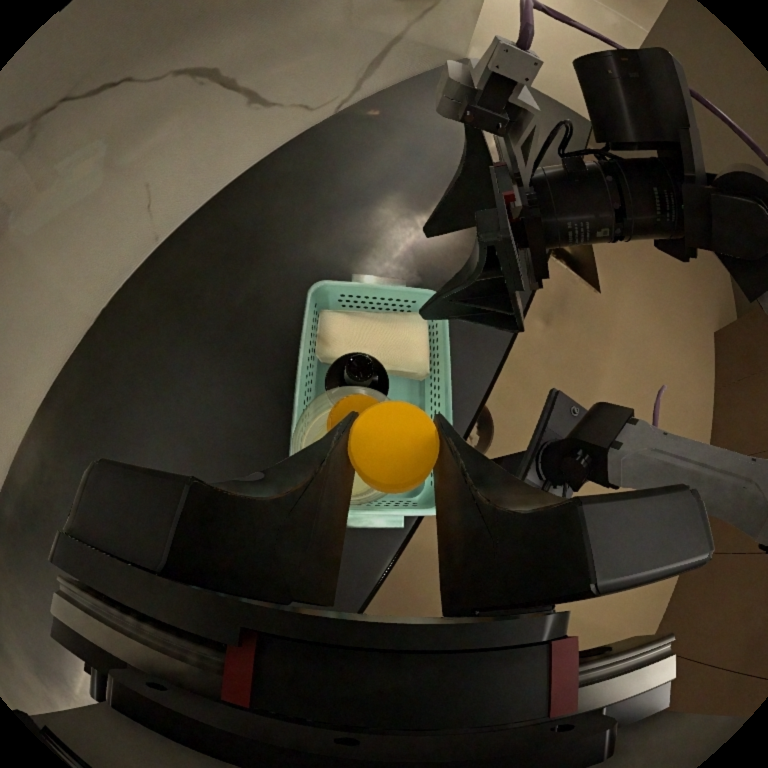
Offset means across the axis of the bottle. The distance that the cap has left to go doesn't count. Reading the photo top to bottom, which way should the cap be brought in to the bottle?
Toward the top
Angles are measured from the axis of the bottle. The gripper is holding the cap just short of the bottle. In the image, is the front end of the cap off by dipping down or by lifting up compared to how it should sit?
down
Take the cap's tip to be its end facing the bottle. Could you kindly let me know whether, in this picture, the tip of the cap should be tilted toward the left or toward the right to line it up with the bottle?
The tip should be tilted toward the left.
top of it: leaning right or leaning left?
left
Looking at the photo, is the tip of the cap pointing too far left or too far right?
It's pointing too far right.
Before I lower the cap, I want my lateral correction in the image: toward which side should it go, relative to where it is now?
The left.
